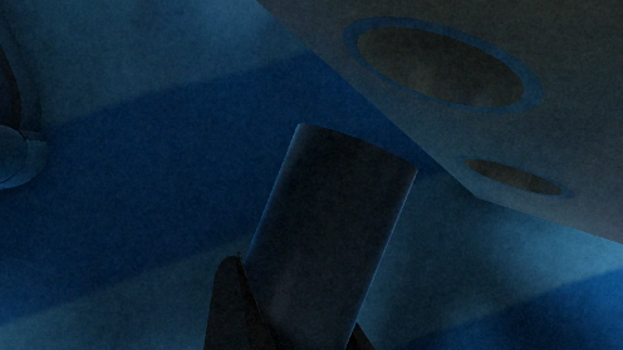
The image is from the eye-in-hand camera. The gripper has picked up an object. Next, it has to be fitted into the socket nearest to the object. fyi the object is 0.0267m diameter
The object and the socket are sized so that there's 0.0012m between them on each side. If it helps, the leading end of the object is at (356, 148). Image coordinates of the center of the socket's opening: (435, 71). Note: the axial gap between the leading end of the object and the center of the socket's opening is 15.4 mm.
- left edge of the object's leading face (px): (297, 126)
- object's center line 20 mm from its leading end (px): (321, 236)
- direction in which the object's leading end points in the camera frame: [0.37, -0.93, -0.04]
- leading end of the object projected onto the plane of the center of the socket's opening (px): (384, 80)
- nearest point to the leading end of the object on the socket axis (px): (401, 153)
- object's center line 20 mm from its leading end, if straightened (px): (320, 235)
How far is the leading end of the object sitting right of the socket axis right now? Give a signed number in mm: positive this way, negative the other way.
-8.3
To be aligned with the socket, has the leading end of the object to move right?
yes
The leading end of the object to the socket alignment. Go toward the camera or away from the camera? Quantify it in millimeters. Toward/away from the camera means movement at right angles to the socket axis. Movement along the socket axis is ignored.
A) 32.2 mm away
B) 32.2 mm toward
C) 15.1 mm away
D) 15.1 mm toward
D
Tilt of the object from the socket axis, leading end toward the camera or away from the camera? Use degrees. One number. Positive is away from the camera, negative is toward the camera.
0
